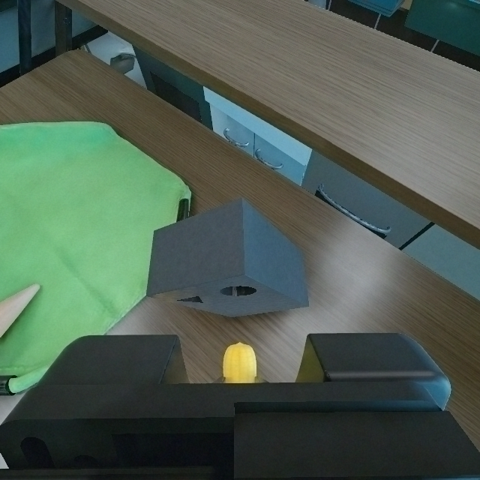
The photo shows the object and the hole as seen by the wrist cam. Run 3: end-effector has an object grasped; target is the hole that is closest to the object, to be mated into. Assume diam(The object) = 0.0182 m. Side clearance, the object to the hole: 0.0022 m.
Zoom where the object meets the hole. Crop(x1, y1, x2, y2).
crop(140, 250, 290, 400)
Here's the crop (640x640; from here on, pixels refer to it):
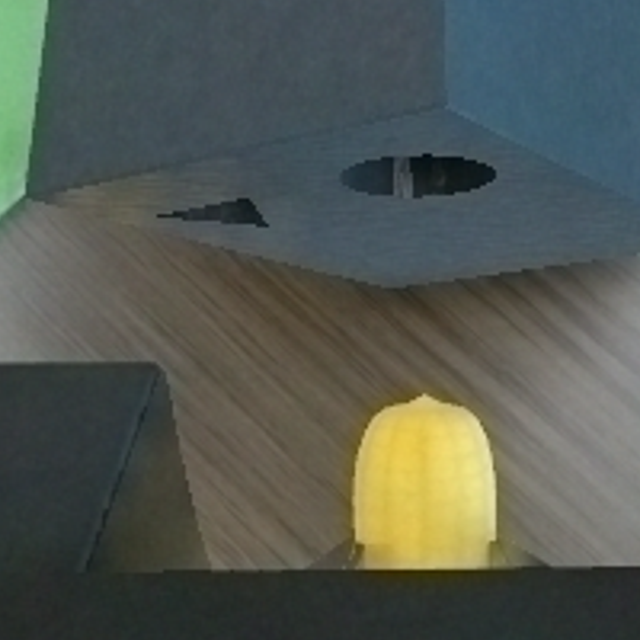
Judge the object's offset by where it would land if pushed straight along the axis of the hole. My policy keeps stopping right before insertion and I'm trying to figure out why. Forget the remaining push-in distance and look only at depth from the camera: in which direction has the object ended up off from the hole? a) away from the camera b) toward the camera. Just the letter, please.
b
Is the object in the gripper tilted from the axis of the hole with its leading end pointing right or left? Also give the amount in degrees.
0.8° right
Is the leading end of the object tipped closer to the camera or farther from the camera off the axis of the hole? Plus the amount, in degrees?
12.2° closer
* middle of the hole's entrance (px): (417, 177)
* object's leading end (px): (423, 394)
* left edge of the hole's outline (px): (337, 179)
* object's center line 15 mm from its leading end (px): (424, 518)
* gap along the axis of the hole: 29.5 mm
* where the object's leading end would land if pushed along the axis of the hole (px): (418, 172)
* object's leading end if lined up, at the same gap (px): (422, 396)
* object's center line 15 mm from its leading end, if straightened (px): (426, 521)
